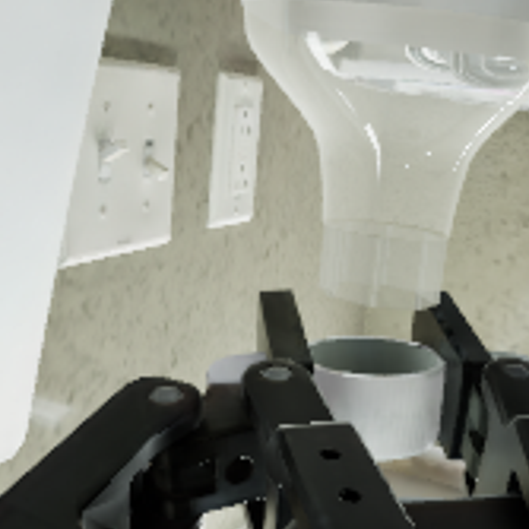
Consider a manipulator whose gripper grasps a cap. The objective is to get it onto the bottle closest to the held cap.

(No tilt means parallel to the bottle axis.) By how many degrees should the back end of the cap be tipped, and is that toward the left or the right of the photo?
4°, toward the left.
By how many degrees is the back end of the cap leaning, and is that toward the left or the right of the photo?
4°, toward the right.
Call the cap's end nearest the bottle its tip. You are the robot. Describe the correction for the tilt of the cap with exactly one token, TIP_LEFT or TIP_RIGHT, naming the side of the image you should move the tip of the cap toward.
TIP_RIGHT
